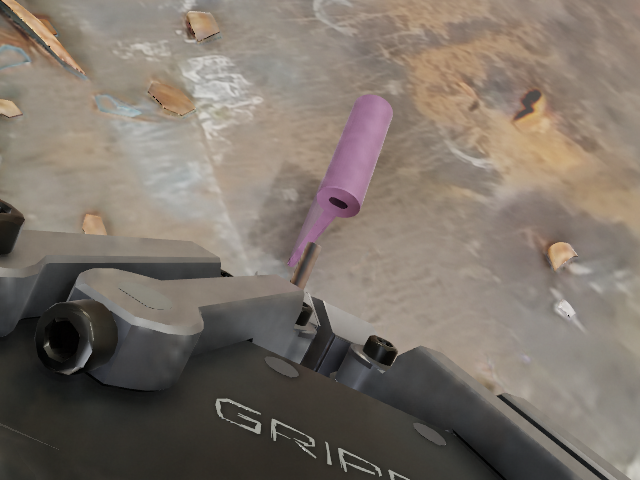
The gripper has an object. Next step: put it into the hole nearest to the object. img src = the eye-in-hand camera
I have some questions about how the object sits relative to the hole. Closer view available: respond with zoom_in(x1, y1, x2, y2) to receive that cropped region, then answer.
zoom_in(250, 150, 440, 340)
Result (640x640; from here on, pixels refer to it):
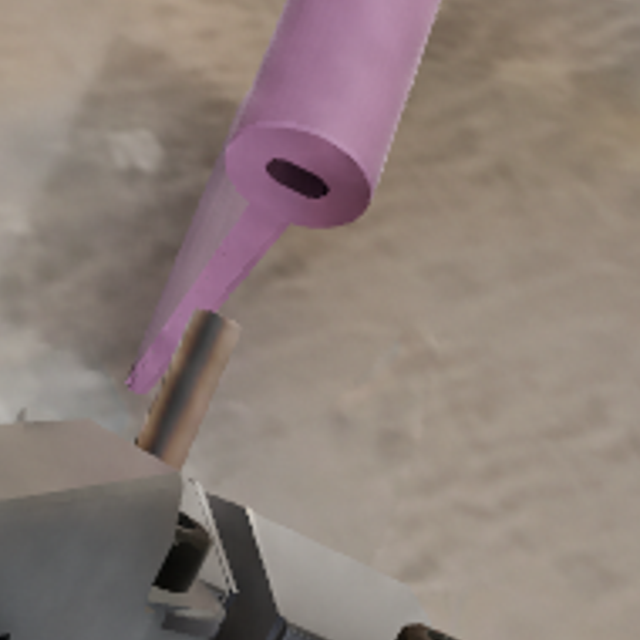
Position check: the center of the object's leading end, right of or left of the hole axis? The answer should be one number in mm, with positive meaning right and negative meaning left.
-2
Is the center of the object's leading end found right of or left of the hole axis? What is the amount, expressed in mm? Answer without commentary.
2 mm left
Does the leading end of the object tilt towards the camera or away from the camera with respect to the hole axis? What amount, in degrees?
12° towards
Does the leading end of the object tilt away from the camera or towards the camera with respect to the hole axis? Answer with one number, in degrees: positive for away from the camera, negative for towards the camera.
-12
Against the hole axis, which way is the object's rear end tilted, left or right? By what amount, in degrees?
1° left
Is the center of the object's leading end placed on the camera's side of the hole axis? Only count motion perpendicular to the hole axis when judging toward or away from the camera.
yes
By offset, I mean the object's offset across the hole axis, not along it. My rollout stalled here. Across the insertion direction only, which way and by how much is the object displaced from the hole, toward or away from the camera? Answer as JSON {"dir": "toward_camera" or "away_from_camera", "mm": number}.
{"dir": "toward_camera", "mm": 5}
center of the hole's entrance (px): [297, 178]
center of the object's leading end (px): [218, 317]
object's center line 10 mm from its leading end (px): [175, 420]
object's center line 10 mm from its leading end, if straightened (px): [181, 412]
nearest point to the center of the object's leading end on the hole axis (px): [231, 353]
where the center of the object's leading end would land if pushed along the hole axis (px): [286, 141]
